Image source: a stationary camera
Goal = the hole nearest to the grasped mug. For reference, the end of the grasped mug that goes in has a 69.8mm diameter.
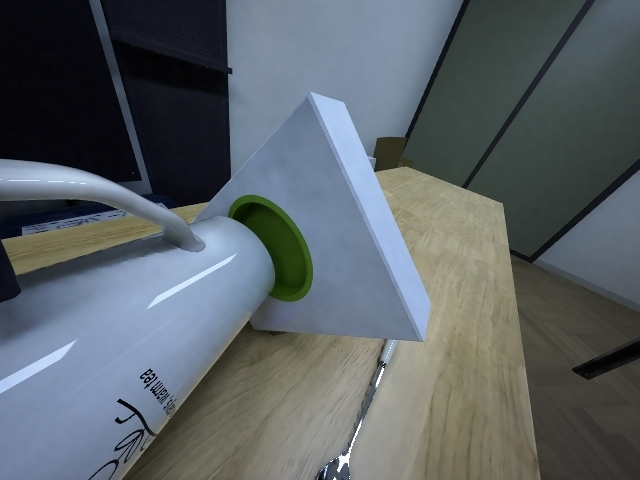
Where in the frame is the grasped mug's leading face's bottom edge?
(263,296)
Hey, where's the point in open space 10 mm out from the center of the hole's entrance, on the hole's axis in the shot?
(253,259)
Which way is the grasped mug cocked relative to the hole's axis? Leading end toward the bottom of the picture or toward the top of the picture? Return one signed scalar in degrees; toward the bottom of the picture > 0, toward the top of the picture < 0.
-5
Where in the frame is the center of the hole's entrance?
(265,253)
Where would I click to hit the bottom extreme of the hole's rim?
(290,296)
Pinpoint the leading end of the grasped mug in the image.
(236,259)
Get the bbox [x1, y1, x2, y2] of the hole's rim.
[231, 202, 306, 296]
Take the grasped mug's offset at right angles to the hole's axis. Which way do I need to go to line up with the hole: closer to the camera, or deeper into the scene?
Closer to the camera.
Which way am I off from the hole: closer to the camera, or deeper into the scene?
Deeper into the scene.
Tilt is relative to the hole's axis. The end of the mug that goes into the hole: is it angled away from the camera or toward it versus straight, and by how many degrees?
Away from the camera, 8°
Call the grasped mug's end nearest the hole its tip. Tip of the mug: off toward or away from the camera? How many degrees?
Away, 8°
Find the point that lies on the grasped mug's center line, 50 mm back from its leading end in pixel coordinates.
(166,308)
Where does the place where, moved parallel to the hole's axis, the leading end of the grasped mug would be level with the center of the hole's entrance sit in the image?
(246,254)
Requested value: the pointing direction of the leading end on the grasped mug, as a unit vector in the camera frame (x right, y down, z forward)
[0.38, -0.42, 0.82]
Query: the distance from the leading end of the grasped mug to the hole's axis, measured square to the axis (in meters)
0.023 m
